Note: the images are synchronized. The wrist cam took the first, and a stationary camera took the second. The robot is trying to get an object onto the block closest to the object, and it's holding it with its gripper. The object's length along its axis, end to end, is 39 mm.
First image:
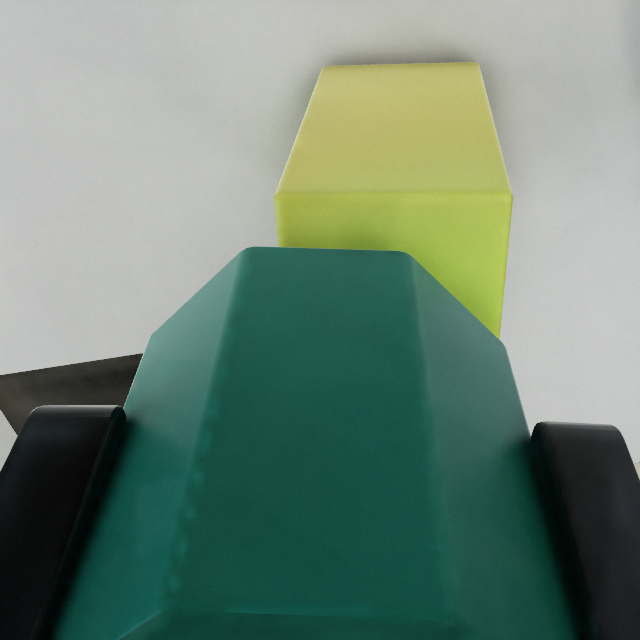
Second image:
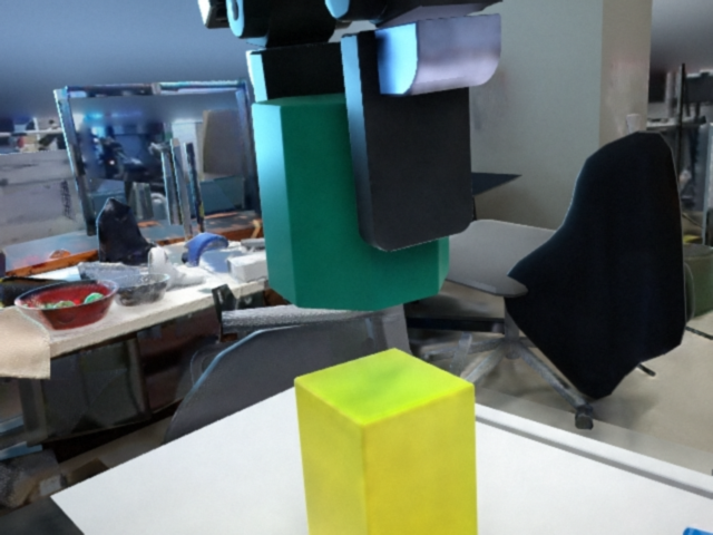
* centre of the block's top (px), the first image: [391, 295]
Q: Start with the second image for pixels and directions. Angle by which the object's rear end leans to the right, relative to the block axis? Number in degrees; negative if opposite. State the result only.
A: 1
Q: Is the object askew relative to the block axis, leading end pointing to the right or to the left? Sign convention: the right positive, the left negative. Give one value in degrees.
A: -1
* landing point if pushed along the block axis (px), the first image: [343, 292]
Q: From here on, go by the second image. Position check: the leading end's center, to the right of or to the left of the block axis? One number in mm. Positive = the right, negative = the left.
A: -3.0
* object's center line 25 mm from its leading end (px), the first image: [320, 595]
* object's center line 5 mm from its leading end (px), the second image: [360, 258]
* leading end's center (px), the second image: [361, 280]
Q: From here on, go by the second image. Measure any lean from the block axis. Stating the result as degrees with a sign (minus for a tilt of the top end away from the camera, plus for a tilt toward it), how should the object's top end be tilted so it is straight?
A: -4°
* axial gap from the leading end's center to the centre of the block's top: 21.7 mm
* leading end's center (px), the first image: [328, 396]
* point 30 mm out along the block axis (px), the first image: [382, 454]
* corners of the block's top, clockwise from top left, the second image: [291, 376], [395, 345], [477, 383], [361, 425]
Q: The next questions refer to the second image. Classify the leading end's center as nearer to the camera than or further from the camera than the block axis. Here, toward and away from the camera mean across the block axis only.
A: further
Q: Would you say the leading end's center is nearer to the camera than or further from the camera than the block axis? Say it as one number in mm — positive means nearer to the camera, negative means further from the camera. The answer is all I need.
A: -5.6
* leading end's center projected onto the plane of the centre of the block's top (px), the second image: [367, 371]
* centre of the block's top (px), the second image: [381, 380]
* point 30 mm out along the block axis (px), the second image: [373, 247]
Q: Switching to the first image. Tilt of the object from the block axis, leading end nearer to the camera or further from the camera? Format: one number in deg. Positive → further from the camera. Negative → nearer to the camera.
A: -1
